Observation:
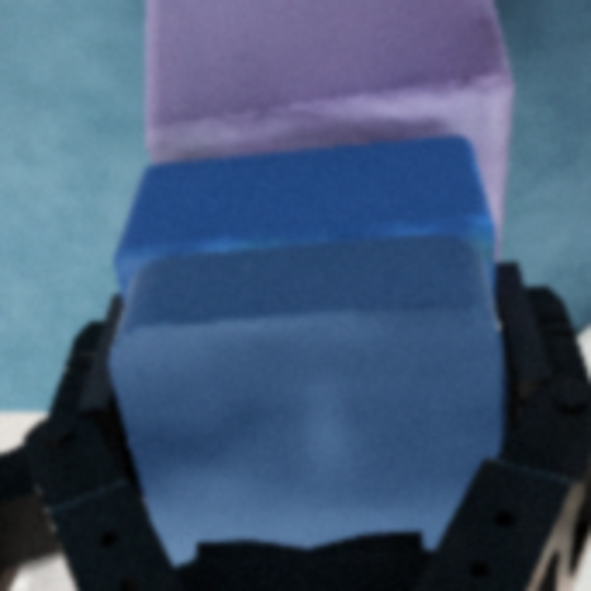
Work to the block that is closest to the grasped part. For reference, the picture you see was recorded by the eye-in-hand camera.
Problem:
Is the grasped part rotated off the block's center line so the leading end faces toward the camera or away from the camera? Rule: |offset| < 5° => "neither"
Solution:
Away
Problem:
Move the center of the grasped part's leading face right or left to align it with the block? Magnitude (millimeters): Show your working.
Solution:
Leading end at (318, 290), block at (342, 229)
Gap along the axis ≈ 15.3 mm
Pushed straight on, it lands at (312, 231)
Its miss has a component of 30.3 px left
Scale that way ≈ 4.67 px/mm
Offset = 30.3 / 4.67 = 6.5 mm
=> Right, 6.5 mm
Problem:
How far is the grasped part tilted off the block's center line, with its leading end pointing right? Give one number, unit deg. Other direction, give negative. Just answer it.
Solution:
3
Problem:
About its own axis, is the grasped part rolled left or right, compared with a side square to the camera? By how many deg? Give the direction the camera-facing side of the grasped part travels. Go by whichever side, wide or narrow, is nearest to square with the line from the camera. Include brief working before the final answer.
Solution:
Across its leading end, its midline runs from (167, 302) to (474, 278)
Square to the camera, that would run from (165, 288) to (473, 291)
So it's rolled about 6° left
=> Left, 6°
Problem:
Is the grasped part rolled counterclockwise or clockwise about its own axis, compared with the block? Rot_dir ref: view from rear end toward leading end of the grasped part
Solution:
Clockwise
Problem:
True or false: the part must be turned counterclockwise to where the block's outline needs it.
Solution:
True
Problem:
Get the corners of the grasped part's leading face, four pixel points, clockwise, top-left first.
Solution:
(137, 164), (474, 132), (474, 399), (192, 417)
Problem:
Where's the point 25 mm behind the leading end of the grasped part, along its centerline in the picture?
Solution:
(317, 363)
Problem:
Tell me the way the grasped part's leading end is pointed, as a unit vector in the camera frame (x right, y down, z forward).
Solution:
[0.05, -0.59, 0.80]
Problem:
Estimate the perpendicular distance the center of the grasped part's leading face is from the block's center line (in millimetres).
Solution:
6.5 mm
